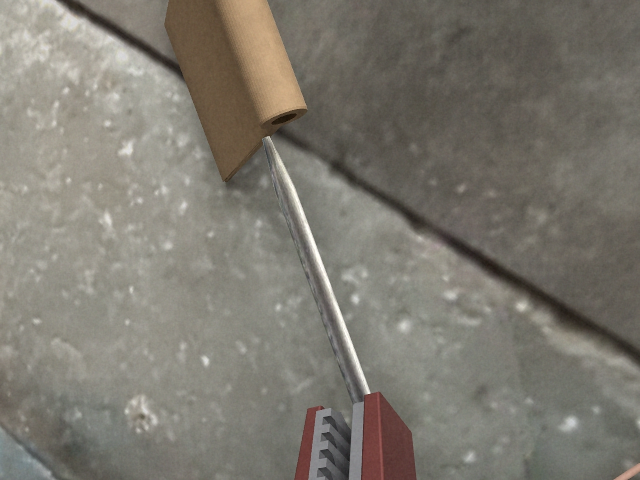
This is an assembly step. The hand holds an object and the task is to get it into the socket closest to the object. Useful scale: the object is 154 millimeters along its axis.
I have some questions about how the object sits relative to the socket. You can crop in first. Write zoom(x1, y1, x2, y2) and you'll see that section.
zoom(210, 70, 380, 240)
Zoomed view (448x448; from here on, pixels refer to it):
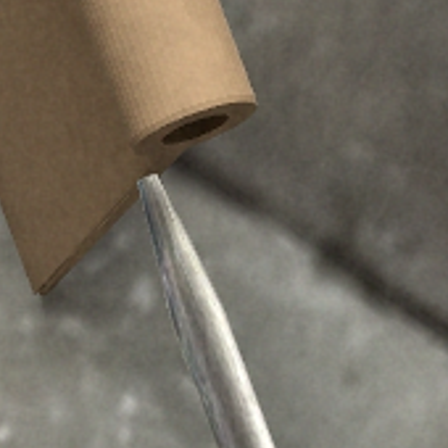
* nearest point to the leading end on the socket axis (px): (198, 138)

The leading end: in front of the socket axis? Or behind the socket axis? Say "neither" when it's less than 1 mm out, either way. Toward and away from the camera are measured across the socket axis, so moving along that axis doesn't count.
behind
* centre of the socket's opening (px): (195, 129)
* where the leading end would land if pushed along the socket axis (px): (144, 170)
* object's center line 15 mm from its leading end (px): (202, 327)
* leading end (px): (147, 178)
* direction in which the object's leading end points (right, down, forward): [-0.35, -0.94, 0.00]
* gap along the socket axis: 1 mm

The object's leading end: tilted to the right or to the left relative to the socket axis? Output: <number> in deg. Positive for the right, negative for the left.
0
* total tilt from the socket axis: 1°
